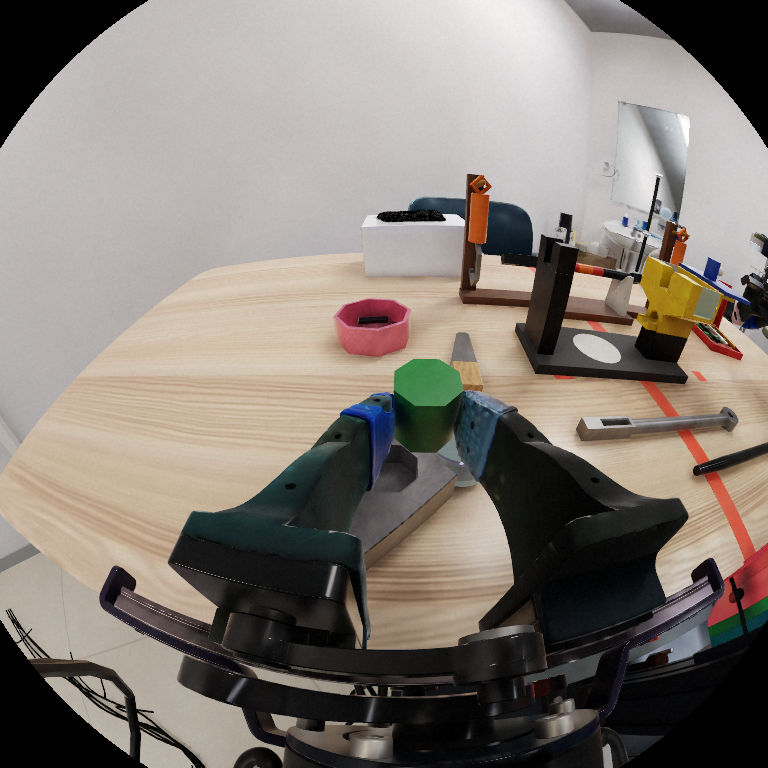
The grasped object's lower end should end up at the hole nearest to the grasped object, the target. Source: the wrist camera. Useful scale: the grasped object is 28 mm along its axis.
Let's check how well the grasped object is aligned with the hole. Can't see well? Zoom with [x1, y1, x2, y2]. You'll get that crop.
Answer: [320, 360, 510, 550]
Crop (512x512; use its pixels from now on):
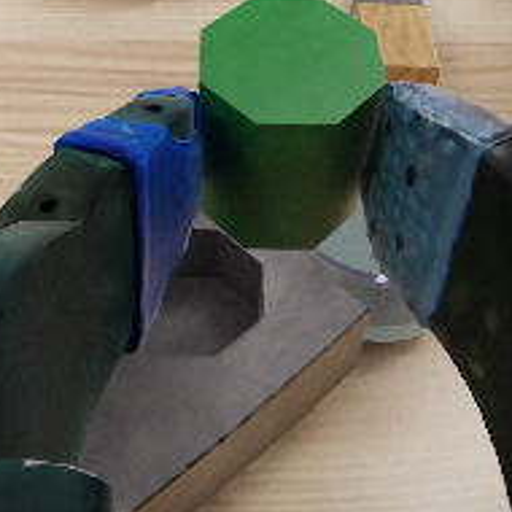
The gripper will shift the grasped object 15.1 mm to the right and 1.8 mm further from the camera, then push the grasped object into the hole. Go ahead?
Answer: No. That move goes the wrong way. Swing the grasped object's top 6 degrees further from the camera, pivoting on its lower end. Shift the grasped object 15.1 mm to the left and 1.8 mm further from the camera. Then slide it straight in.
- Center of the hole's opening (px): (184, 288)
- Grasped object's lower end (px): (277, 185)
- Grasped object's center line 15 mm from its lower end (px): (284, 121)
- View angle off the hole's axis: 37 degrees
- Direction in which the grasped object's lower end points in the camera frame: [0.02, 0.71, 0.70]
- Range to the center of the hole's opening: 15.4 cm
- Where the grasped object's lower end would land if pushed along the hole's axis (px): (267, 298)
